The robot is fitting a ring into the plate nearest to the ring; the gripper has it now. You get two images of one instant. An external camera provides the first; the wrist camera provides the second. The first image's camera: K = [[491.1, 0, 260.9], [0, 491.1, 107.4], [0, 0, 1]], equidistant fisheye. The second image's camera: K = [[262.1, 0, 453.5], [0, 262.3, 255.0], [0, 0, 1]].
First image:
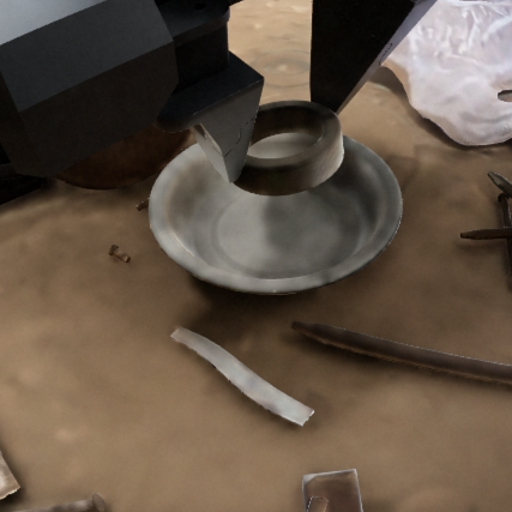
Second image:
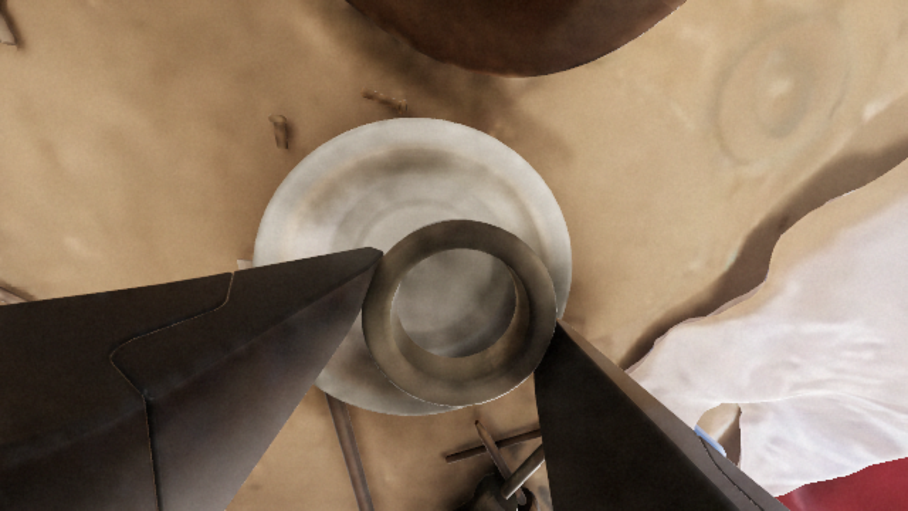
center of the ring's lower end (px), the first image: (284, 158)
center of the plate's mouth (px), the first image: (274, 190)
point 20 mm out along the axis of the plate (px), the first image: (273, 151)
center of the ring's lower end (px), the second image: (457, 301)
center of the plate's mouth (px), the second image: (424, 290)
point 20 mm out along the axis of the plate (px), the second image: (425, 320)
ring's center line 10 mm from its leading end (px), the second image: (460, 314)
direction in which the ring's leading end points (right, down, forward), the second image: [-0.06, -0.16, 0.98]
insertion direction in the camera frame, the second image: [-0.12, -0.27, 0.96]
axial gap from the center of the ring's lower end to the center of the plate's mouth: 10.3 mm
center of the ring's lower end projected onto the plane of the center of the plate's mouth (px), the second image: (453, 288)
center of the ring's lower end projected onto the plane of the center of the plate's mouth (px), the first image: (284, 177)
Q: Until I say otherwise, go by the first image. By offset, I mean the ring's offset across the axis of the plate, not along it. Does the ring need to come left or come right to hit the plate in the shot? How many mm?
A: Left, 4.3 mm
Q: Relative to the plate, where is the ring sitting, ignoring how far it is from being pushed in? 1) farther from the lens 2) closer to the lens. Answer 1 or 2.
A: 1
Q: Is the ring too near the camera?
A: No
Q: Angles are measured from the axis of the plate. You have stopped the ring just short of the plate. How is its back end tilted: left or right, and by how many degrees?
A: Left, 7°
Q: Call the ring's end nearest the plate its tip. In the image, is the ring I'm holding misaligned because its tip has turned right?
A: Yes
